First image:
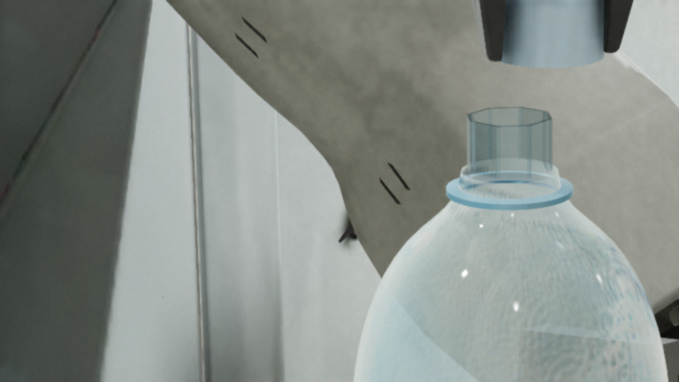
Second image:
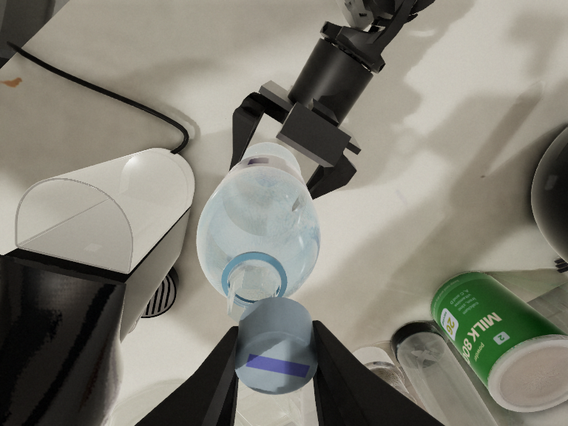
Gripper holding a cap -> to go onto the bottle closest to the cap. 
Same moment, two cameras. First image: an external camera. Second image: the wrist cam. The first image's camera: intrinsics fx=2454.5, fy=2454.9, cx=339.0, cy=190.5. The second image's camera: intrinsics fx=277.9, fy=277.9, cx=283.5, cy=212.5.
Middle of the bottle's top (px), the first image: (509, 116)
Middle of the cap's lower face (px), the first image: (548, 55)
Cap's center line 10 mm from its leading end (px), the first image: (548, 17)
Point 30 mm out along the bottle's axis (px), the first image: (508, 1)
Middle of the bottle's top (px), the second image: (251, 307)
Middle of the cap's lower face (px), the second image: (275, 327)
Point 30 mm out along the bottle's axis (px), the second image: (244, 366)
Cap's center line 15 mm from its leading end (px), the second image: (276, 360)
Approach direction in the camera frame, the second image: [-0.03, -0.34, 0.94]
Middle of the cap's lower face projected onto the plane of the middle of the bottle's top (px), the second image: (275, 302)
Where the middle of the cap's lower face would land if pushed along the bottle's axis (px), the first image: (548, 112)
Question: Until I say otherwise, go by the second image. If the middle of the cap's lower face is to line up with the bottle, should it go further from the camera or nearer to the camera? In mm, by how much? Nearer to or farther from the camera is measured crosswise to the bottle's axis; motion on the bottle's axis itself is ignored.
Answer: Further, 3.0 mm
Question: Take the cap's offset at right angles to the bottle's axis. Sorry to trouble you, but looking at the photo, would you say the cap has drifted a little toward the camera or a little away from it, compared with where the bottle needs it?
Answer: toward
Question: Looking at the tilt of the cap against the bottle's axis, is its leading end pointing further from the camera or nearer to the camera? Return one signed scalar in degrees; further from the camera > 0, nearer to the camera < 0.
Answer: -1
